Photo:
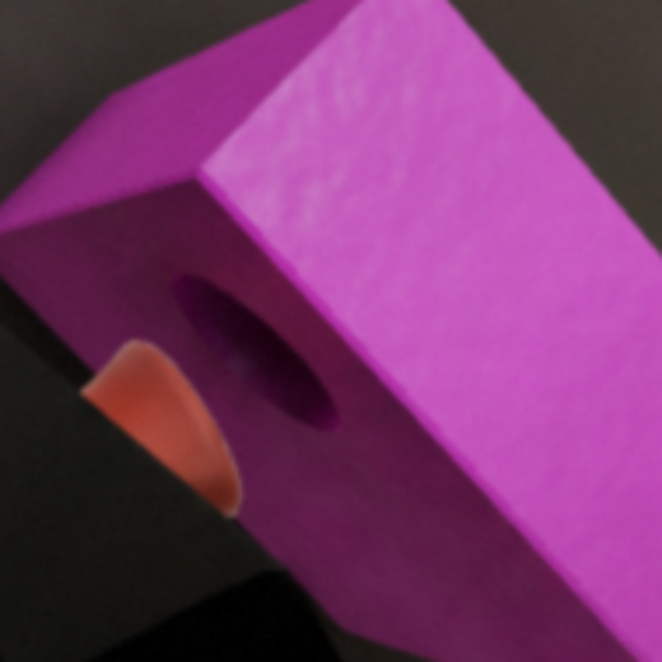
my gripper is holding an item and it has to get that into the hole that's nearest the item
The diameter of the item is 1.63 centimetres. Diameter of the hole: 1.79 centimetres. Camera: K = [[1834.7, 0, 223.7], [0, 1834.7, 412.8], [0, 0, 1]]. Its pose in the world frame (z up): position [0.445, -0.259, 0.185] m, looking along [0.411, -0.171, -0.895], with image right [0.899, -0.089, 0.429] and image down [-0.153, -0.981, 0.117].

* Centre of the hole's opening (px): [254, 353]
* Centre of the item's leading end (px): [189, 423]
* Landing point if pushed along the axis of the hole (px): [247, 362]
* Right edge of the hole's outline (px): [336, 430]
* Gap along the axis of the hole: 0.007 m
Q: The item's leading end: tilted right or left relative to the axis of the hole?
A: Right
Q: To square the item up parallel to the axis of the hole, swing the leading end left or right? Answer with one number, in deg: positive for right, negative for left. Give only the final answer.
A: -15.6
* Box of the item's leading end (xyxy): [135, 336, 246, 510]
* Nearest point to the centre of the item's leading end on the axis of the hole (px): [195, 416]
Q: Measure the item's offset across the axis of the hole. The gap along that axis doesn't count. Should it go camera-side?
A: Yes.
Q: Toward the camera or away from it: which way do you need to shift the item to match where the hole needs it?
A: Toward
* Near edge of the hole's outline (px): [275, 330]
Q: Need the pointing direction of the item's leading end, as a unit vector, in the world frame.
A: [0.92, 0.38, 0.08]
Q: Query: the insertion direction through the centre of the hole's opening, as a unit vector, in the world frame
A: [0.80, 0.60, 0.00]
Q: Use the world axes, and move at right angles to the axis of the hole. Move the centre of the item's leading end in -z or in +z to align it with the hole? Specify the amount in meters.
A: +z, 0.003 m
